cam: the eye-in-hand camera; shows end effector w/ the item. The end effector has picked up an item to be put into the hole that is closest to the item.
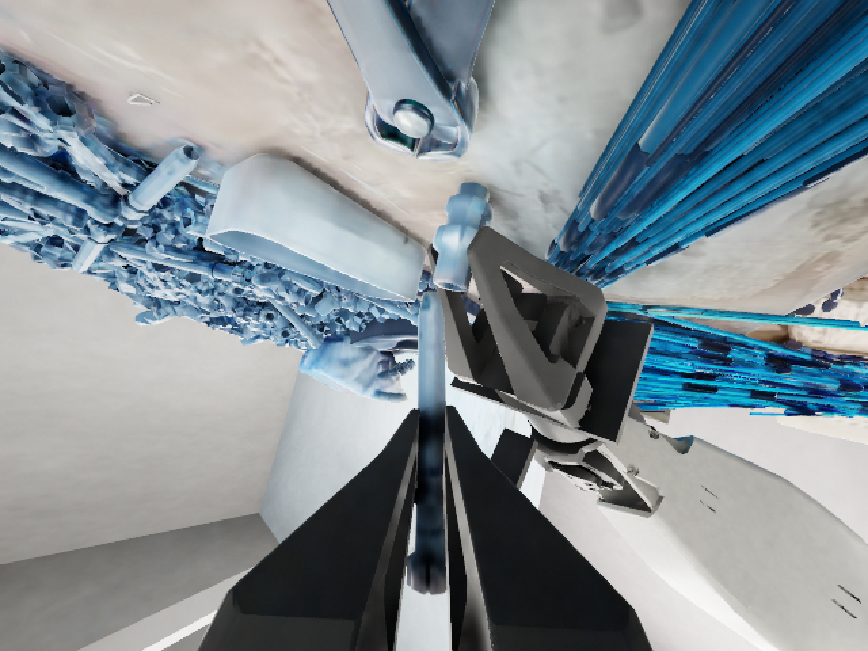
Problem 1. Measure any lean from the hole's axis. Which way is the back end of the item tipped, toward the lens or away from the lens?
Toward the lens
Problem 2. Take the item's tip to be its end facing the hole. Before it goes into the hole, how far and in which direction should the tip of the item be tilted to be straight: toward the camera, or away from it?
12° toward the camera
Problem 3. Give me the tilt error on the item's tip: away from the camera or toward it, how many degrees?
Away from the camera, 12°
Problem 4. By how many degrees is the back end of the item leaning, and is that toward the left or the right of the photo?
13°, toward the right.
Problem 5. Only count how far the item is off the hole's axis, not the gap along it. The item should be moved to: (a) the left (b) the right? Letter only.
b
